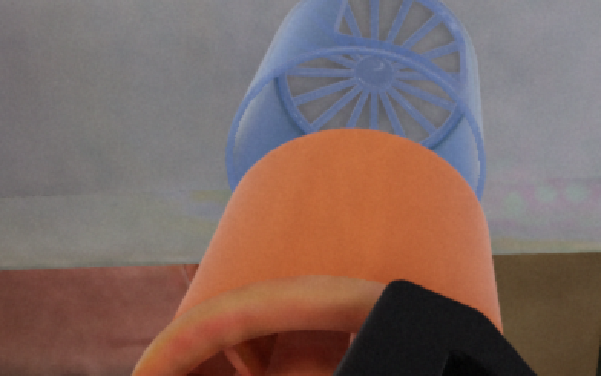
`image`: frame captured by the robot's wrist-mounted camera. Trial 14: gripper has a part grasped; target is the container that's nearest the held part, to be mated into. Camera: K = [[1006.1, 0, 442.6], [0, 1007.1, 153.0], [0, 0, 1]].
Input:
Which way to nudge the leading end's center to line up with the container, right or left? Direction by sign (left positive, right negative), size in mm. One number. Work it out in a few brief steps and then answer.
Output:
Leading end at (356, 246), container at (356, 169)
Gap along the axis ≈ 32.4 mm
Pushed straight in, it lands at (370, 165)
Its miss has a component of 13.2 px right
Scale that way ≈ 4.67 px/mm
Offset = 13.2 / 4.67 = 2.8 mm
=> 2.8

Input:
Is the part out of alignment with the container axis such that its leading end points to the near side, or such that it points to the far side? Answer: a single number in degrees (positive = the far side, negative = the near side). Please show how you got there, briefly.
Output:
Leading end at (356, 246)
30 mm back along its center line: (341, 349)
If it were straight, that would be at (339, 347)
The difference has a component of 1.5 px to the far side
At about 5.02 px/mm, that's 1.5 / 5.02 = 0.3 mm
Its back end leans asin(0.3 / 30) = 1° that way, so its leading end points to the near side
=> -1
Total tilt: 1°
